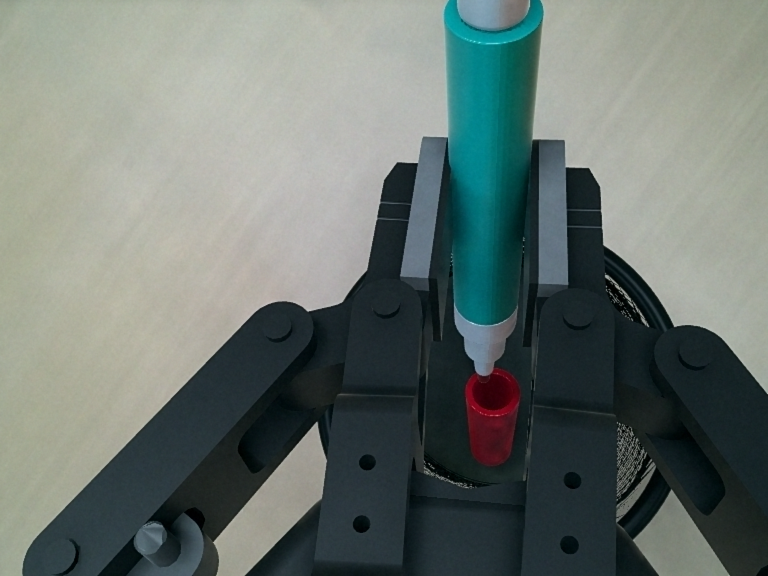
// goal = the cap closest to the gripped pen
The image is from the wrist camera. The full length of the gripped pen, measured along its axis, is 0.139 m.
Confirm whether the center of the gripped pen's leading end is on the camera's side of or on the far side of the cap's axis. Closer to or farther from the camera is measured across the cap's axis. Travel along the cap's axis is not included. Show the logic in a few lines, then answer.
Leading end at [483, 379], cap at [492, 391]
Gap along the axis ≈ 11.1 mm
Pushed straight in, it lands at [483, 396]
Its miss has a component of 5.3 px towards the camera
Scale that way ≈ 2.93 px/mm
Offset = 5.3 / 2.93 = 1.8 mm
Answer: Camera's side
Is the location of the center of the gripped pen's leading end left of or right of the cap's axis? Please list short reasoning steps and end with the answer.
Leading end at [483, 379], cap at [492, 391]
Gap along the axis ≈ 11.1 mm
Pushed straight in, it lands at [483, 396]
Its miss has a component of 9.1 px left
Scale that way ≈ 3.29 px/mm
Offset = 9.1 / 3.29 = 2.8 mm
Answer: Left
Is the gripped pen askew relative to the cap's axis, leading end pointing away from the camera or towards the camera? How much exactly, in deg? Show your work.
If it were straight, the gripped pen would be seen about 28° from end-on
It's seen about 27° from end-on
Its back end leans 28 - 27 = 1° towards the camera, so its leading end points away from the camera
Answer: Away, 1°
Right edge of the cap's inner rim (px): [513, 392]
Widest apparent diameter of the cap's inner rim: 41 px
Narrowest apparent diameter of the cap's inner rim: 36 px
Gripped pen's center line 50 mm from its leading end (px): [486, 284]
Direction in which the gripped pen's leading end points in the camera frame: [0.09, 0.56, 0.83]
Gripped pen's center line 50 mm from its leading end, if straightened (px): [485, 282]
